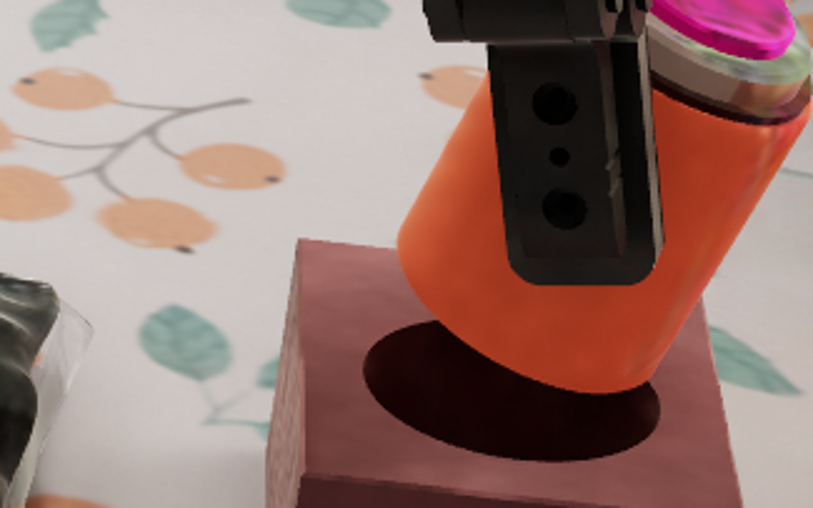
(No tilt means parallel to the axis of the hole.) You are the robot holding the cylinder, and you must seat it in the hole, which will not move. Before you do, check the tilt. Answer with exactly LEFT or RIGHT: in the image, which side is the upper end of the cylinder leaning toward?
RIGHT
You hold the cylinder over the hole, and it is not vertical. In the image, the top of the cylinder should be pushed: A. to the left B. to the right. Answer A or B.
A
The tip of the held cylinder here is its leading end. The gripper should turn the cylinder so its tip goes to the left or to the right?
So the tip goes to the right.
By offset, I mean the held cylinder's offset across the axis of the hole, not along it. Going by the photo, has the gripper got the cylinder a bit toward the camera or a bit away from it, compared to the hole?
A bit away from the camera, 10.6 mm.
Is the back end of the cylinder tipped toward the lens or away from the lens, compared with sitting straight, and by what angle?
Toward the lens, 2°
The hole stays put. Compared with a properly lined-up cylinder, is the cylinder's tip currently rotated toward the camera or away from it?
The tip is rotated 2° away from the camera.
